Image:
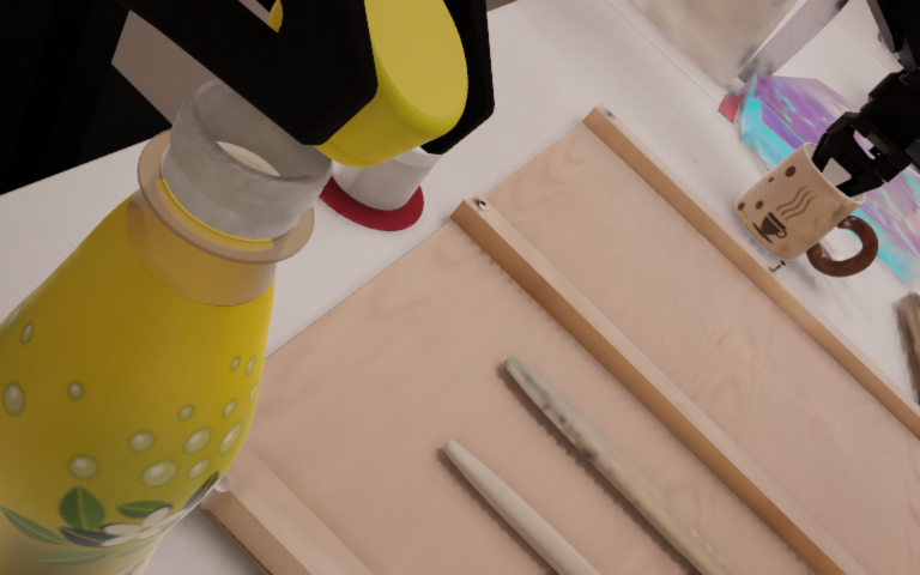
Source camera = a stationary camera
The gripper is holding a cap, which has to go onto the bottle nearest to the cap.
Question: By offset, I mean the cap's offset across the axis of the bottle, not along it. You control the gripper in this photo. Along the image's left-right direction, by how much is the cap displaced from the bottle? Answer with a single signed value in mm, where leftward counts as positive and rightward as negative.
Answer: -6 mm

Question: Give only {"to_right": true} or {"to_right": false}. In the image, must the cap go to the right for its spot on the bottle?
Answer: {"to_right": false}

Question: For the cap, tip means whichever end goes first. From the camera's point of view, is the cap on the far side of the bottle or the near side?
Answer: The far side

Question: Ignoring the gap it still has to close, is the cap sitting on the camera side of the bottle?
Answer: No

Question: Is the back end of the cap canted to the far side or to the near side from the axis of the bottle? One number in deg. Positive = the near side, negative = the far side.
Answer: 11.9

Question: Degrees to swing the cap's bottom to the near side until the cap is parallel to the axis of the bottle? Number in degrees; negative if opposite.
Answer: 11.9
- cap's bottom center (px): [334, 79]
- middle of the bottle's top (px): [264, 129]
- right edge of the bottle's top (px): [332, 168]
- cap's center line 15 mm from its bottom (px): [404, 46]
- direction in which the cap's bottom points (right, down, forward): [-0.81, 0.20, 0.55]
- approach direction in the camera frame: [-0.53, 0.59, 0.60]
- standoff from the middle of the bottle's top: 1.2 cm
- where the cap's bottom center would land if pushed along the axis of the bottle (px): [305, 130]
